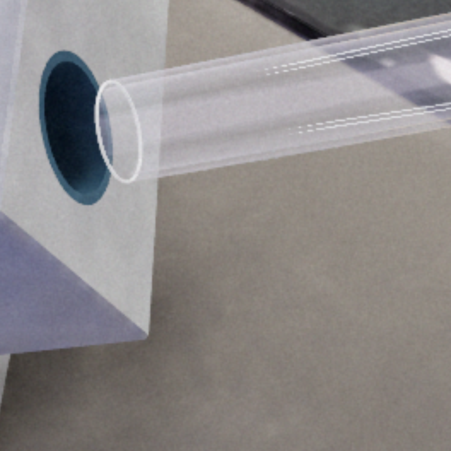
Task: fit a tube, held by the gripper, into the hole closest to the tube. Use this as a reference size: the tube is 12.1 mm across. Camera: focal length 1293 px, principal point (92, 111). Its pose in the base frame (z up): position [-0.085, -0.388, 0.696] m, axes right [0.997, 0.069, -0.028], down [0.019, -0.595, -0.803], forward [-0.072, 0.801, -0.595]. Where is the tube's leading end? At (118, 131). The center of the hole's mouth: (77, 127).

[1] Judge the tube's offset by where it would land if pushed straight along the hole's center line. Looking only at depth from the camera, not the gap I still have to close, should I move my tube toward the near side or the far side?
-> Toward the near side.
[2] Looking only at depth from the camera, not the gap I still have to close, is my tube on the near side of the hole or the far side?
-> It's on the far side.
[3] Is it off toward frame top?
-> No
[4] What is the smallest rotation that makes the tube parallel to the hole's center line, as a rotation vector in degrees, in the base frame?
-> [0, -1, -1]
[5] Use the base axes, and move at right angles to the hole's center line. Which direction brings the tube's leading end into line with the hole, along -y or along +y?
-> -y
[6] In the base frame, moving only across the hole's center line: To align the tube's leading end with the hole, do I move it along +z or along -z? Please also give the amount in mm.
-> 3.3 mm +z
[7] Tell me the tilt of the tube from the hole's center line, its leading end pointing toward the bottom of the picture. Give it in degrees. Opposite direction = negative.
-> 0
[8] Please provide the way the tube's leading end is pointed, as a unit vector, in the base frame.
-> [-0.92, 0.17, -0.36]
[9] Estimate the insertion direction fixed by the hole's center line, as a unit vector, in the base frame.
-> [-0.91, 0.18, -0.37]
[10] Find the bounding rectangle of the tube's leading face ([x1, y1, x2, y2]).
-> [94, 80, 139, 183]
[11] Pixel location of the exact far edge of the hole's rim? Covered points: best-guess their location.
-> (105, 122)
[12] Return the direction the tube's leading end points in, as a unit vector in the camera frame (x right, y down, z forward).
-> [-0.89, 0.17, 0.41]
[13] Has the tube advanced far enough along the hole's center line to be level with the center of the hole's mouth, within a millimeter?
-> no
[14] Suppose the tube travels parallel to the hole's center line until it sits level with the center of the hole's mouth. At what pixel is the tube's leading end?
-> (96, 135)
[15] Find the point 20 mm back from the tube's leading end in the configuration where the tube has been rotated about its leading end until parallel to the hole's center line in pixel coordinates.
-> (282, 101)
